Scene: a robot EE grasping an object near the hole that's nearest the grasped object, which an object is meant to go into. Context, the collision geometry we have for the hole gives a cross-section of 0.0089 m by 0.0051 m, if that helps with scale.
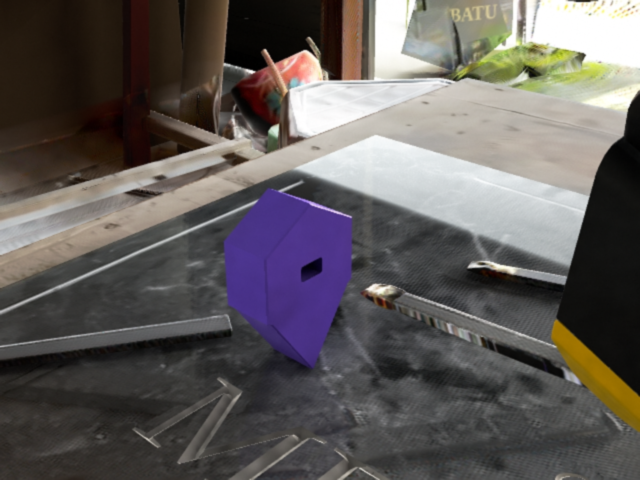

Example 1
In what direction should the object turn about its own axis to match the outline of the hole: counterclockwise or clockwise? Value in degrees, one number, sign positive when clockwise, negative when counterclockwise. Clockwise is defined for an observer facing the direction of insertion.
1

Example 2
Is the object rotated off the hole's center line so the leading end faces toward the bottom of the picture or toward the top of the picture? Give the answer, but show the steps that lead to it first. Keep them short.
Leading end at [367, 288]
50 mm back along its center line: [529, 350]
If it were straight, that would be at [525, 357]
The difference has a component of 7.4 px toward the top of the picture
At about 4.1 px/mm, that's 7.4 / 4.1 = 1.8 mm
Its rear end leans asin(1.8 / 50) = 2° that way, so its leading end points toward the bottom of the picture
=> Down

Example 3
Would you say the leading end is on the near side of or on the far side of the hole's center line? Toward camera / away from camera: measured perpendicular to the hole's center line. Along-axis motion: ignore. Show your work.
Leading end at [367, 288], hole at [311, 269]
Gap along the axis ≈ 15.6 mm
Pushed straight in, it lands at [325, 270]
Its miss has a component of 13.0 px to the far side
Scale that way ≈ 2.06 px/mm
Offset = 13.0 / 2.06 = 6.3 mm
=> Far side

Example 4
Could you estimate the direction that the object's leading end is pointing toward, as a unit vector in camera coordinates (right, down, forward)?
[-0.76, -0.27, 0.59]

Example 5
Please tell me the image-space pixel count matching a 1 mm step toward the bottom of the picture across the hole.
3.5
